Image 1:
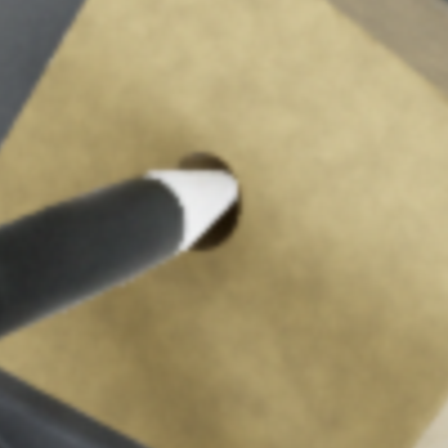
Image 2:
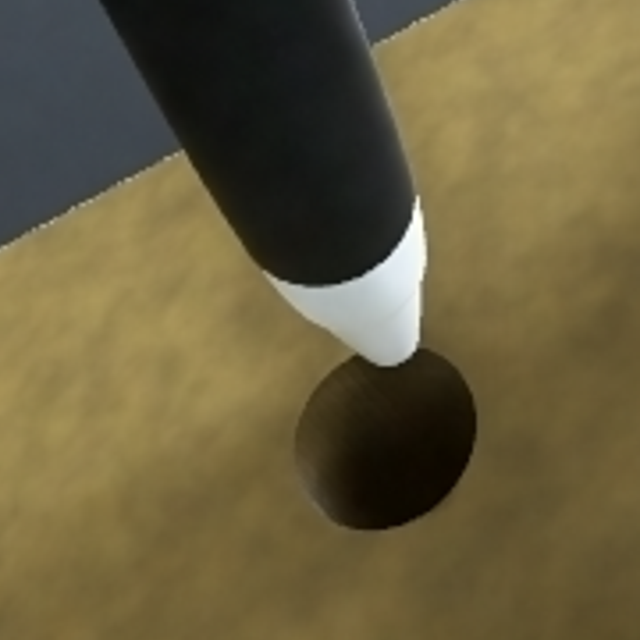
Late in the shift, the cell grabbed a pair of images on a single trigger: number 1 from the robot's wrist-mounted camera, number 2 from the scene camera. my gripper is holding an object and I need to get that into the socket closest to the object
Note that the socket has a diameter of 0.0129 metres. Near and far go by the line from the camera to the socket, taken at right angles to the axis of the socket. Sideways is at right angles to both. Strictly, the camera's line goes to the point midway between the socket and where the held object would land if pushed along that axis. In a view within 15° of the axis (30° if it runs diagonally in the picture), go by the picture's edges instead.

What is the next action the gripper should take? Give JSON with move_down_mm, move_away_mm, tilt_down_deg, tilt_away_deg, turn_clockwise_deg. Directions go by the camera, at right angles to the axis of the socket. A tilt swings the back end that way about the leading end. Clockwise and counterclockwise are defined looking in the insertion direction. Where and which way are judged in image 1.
{"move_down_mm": 1.6, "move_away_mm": 5.5, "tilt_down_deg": -10, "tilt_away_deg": 3, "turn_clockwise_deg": 0}
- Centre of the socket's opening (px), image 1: (200, 201)
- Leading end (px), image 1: (224, 187)
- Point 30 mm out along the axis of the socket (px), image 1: (52, 210)
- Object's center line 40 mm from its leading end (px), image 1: (37, 265)
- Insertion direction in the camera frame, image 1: [0.54, 0.09, 0.84]
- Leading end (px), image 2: (389, 340)
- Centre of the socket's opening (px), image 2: (383, 434)
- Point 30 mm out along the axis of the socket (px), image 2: (167, 203)
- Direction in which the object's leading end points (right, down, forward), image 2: [0.24, 0.56, 0.79]
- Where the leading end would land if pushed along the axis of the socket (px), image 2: (401, 354)
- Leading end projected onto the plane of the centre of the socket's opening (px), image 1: (234, 186)
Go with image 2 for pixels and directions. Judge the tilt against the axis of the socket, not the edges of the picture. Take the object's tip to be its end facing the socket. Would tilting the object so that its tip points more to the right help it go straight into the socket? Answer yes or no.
yes
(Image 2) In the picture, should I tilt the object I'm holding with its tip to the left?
No
